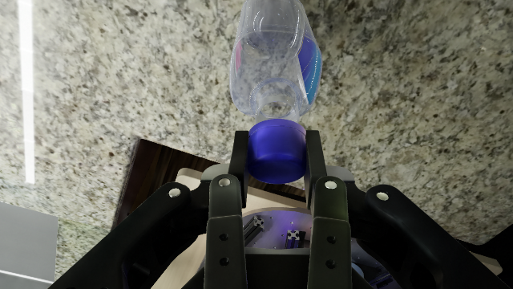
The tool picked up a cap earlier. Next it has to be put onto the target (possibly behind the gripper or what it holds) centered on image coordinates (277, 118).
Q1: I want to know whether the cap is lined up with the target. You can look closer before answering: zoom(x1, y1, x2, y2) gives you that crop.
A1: zoom(210, 90, 340, 220)
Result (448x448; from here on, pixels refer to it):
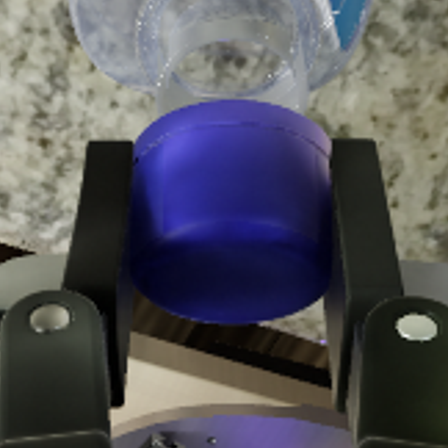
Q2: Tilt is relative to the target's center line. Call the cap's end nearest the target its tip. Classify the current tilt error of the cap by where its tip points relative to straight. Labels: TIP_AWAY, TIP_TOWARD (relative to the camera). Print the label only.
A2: TIP_TOWARD
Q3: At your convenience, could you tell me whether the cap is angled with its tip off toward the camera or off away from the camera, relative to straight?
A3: Toward
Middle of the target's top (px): (231, 97)
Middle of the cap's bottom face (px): (232, 159)
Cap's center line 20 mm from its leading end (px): (232, 275)
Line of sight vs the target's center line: 32°
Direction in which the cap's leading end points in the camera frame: [0.03, -0.84, 0.54]
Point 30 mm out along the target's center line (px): (236, 210)
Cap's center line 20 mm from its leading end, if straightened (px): (235, 244)
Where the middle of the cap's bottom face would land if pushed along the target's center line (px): (229, 98)
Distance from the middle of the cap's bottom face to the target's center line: 0.4 mm
